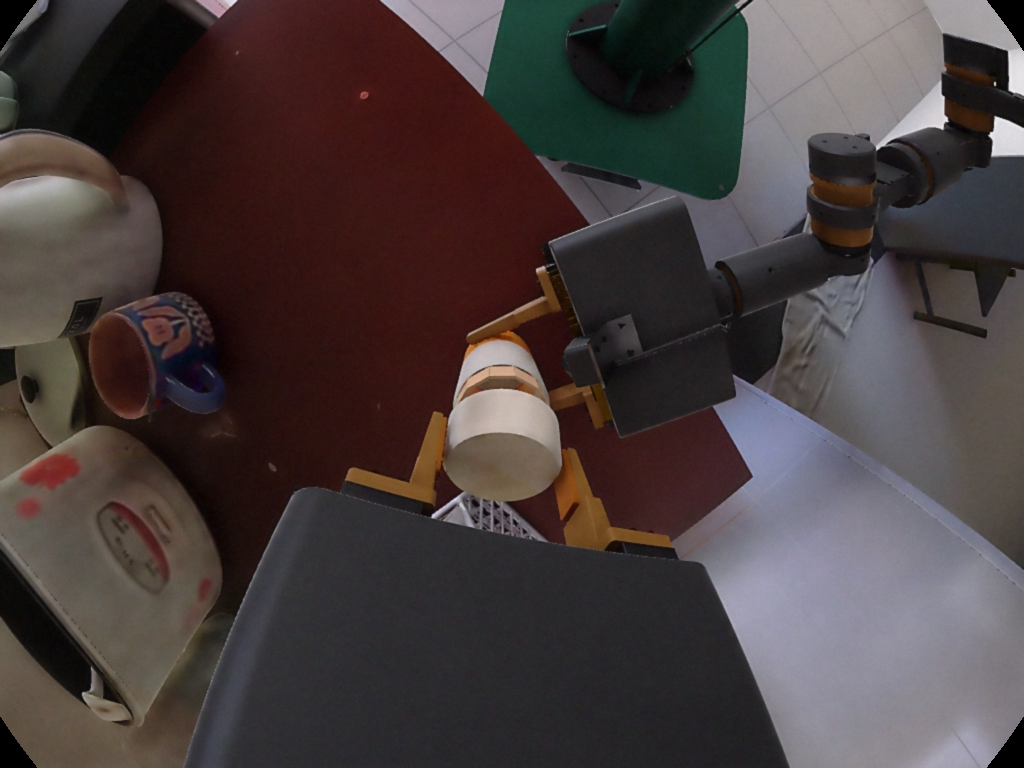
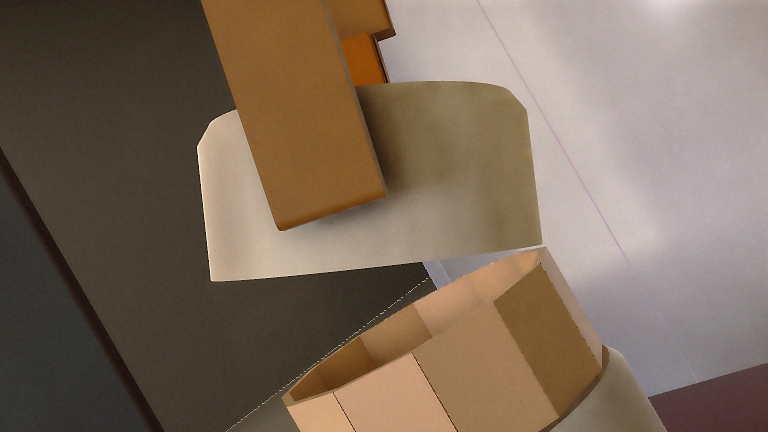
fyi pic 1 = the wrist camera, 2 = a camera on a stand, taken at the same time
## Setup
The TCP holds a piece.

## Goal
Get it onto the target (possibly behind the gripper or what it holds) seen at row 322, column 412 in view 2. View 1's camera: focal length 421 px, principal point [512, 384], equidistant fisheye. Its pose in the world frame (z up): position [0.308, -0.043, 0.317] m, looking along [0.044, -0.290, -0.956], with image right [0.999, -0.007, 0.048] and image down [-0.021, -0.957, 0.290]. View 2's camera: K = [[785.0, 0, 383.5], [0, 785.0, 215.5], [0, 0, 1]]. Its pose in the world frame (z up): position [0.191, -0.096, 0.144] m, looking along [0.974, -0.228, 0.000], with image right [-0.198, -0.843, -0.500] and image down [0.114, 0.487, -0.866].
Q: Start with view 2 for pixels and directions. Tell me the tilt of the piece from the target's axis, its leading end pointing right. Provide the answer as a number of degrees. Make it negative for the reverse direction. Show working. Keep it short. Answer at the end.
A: Leading end at [377, 261]
10 mm back along its center line: [370, 198]
If it were straight, that would be at [345, 206]
The difference has a component of 25.7 px right
At about 6.35 px/mm, that's 25.7 / 6.35 = 4.0 mm
Its tail end leans asin(4.0 / 10) = 24° that way, so its leading end points left
So: -24

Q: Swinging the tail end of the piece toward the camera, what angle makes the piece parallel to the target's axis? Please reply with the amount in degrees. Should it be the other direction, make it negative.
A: +1
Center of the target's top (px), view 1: [502, 421]
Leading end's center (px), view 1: [503, 430]
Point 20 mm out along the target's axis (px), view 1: [503, 438]
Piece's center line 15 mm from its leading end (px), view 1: [502, 455]
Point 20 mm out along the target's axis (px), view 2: [348, 212]
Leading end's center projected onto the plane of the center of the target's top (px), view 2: [412, 322]
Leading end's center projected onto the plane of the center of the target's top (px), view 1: [502, 421]
